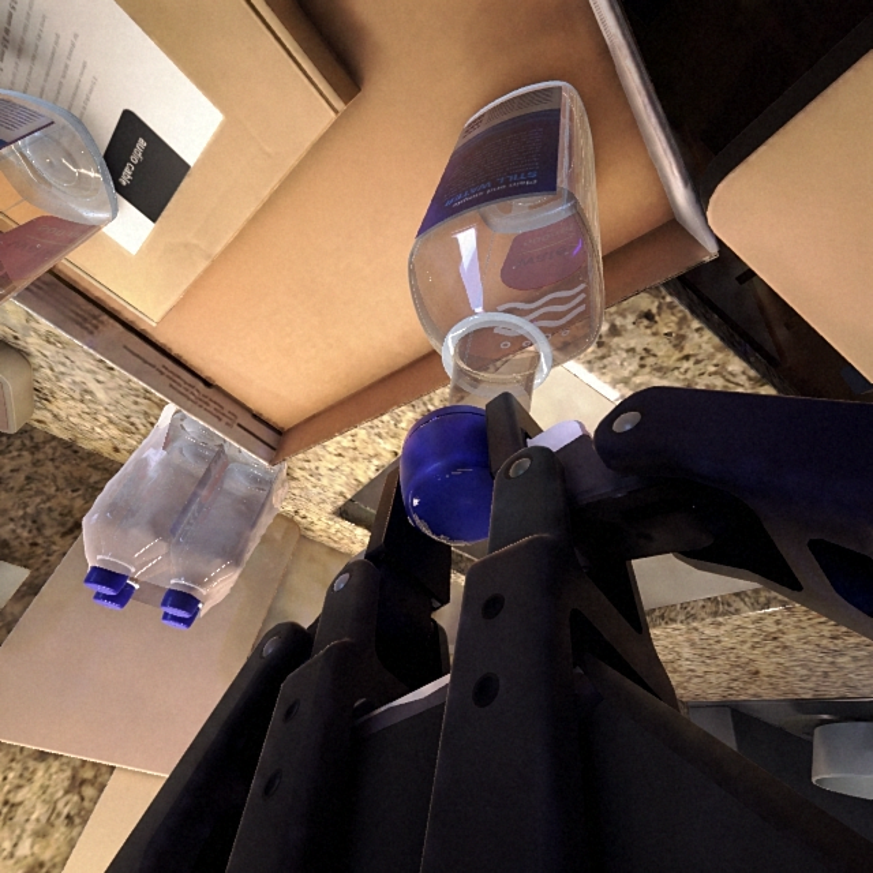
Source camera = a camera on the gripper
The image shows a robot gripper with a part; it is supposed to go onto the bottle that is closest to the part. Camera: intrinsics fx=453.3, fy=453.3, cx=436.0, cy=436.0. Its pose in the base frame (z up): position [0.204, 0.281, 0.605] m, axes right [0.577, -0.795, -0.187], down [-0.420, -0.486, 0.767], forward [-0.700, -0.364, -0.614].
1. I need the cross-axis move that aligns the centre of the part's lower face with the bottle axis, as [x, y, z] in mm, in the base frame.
[7.7, -2.5, 0.0]
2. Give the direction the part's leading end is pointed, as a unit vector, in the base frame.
[-0.35, 0.04, -0.94]
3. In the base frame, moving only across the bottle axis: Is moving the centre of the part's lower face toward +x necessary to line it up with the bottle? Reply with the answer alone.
yes
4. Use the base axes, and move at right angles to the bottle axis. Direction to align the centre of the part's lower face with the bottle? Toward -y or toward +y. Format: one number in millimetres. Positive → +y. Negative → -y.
-2.5
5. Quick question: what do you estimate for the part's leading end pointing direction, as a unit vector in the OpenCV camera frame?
[-0.06, -0.59, 0.80]
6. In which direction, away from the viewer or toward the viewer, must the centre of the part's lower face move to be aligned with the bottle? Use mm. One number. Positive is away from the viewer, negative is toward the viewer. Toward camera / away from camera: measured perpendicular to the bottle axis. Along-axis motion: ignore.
-5.2
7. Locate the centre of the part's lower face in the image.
(456, 449)
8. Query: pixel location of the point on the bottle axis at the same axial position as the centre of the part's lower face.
(482, 441)
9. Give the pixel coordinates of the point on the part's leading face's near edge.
(460, 402)
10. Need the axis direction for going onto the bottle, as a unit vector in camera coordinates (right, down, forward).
[0.19, -0.77, 0.61]
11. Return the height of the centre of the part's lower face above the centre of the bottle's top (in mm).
13.5
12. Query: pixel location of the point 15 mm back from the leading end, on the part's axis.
(462, 487)
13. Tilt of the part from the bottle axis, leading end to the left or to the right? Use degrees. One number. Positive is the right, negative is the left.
-13
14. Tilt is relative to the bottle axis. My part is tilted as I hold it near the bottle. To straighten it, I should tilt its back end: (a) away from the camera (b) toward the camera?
a
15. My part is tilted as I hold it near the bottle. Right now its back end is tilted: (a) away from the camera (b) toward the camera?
b
